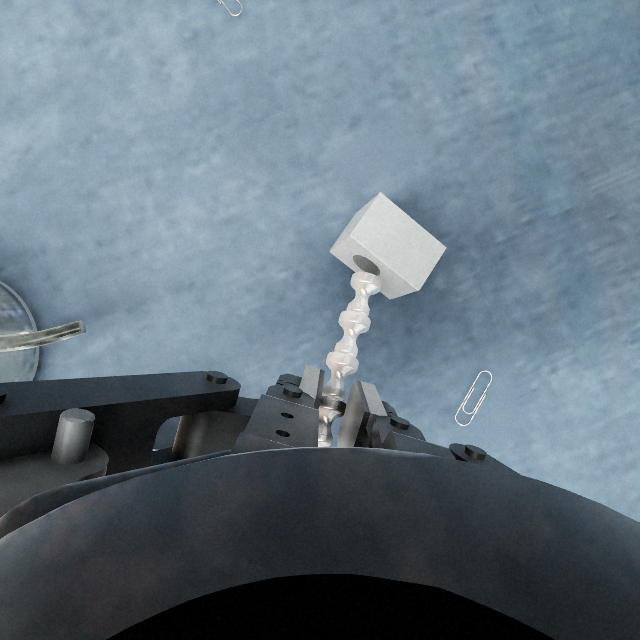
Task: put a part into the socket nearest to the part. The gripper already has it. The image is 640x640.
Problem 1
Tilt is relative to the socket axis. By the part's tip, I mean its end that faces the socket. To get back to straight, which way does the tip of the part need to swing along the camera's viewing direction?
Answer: Toward the camera
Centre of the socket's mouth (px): (366, 265)
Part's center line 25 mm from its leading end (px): (349, 338)

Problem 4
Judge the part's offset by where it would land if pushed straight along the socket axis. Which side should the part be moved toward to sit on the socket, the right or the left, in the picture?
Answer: left

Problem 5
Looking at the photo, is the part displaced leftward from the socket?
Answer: No
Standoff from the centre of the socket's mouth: 3.4 mm
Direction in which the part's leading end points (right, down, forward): [0.29, -0.91, 0.29]
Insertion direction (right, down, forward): [0.55, -0.80, 0.24]

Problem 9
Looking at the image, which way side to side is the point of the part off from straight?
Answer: Left

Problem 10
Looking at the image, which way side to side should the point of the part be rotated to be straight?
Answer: Right
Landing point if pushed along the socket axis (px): (372, 270)

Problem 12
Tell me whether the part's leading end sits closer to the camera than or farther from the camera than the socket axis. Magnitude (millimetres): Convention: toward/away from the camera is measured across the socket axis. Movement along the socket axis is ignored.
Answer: 1.1 mm farther
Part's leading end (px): (367, 277)
